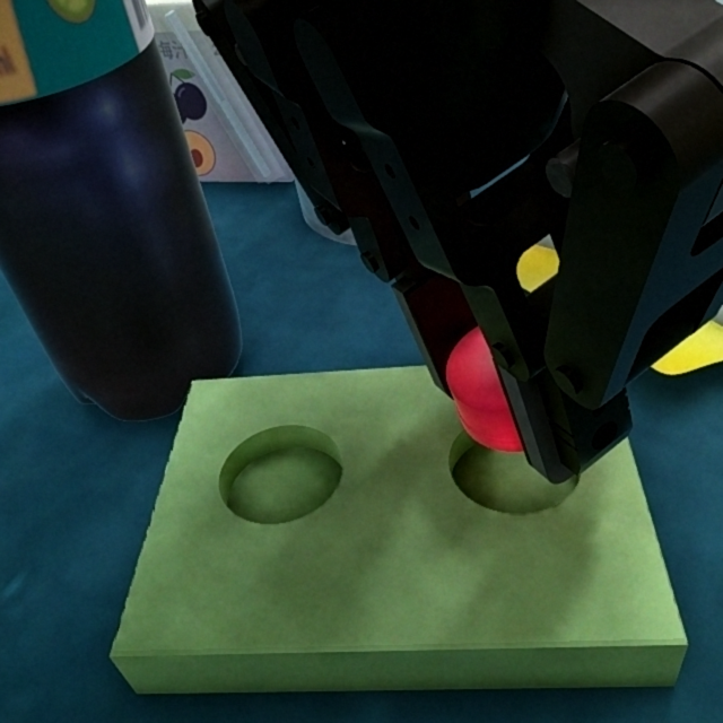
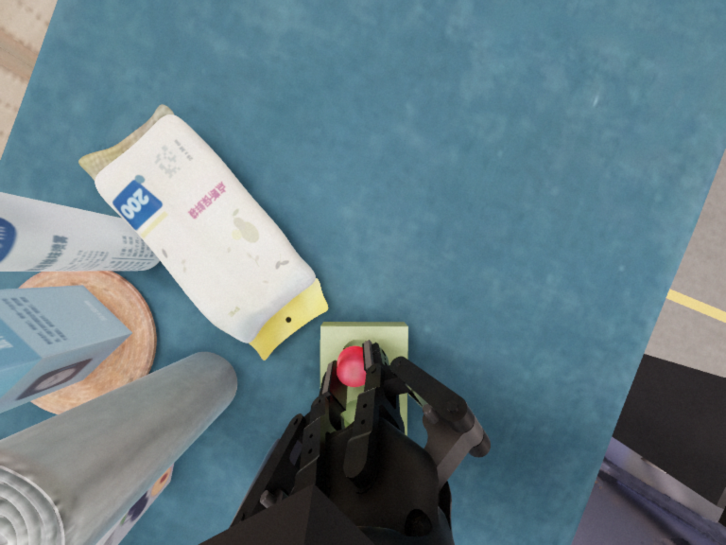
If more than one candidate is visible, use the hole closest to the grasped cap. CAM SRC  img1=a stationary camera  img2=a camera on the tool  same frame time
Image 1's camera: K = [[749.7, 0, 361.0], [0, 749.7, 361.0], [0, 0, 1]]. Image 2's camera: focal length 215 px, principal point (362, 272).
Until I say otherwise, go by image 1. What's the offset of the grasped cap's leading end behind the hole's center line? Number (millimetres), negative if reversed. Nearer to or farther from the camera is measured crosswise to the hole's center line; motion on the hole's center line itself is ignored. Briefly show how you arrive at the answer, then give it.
Image 1: leading end at (523, 400), hole at (514, 459)
Image 2: leading end at (354, 361), hole at (358, 355)
Let g be the gap along the axis, d the offset away from image 1's camera, and s the offset to the right in image 1
s ≈ 2.0 mm
In image 1 it looks 13.9 mm out along the axis: 0.64 g + 0.77 d - 0.01 s = 13.9
In image 2 it looks -3.2 mm across the axis (right is positive): -0.99 d + 0.11 s = -3.2
Solving: g = 17.6 mm, d = 3.5 mm
=> 3.5
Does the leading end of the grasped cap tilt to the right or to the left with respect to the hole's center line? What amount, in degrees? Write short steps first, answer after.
Leading end at (523, 400)
10 mm back along its center line: (514, 371)
If it were straight, that would be at (524, 369)
The difference has a component of 10.3 px to the left
At about 4.53 px/mm, that's 10.3 / 4.53 = 2.3 mm
Its rear end leans asin(2.3 / 10) = 13° that way, so its leading end points to the right
=> 13° right
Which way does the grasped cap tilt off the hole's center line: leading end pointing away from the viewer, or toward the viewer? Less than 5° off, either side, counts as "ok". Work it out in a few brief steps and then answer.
Leading end at (523, 400)
10 mm back along its center line: (514, 371)
If it were straight, that would be at (524, 369)
The difference has a component of 1.5 px toward the viewer
At about 3.04 px/mm, that's 1.5 / 3.04 = 0.5 mm
Its rear end leans asin(0.5 / 10) = 3° that way, so its leading end points away from the viewer
=> ok
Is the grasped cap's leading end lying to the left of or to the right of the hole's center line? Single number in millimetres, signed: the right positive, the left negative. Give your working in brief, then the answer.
Leading end at (523, 400), hole at (514, 459)
Gap along the axis ≈ 17.6 mm
Pushed straight in, it lands at (522, 449)
Its miss has a component of 8.2 px to the right
Scale that way ≈ 4.12 px/mm
Offset = 8.2 / 4.12 = 2.0 mm
=> 2.0
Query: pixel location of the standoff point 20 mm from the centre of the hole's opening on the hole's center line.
(514, 403)
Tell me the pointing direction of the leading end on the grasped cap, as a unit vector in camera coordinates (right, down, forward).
[0.36, 0.68, 0.64]
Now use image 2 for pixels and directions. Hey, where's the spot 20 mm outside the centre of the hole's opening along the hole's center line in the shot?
(358, 364)
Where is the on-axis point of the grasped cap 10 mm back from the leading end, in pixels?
(354, 368)
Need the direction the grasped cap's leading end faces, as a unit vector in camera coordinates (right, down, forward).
[-0.03, -0.25, 0.97]
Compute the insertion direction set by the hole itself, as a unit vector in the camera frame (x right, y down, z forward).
[-0.01, -0.01, 1.00]
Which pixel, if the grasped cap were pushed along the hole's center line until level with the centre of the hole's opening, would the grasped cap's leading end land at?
(355, 353)
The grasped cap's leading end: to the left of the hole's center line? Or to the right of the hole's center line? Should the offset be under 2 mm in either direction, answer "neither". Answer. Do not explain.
left
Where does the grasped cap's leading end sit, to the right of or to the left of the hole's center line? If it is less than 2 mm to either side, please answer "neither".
left
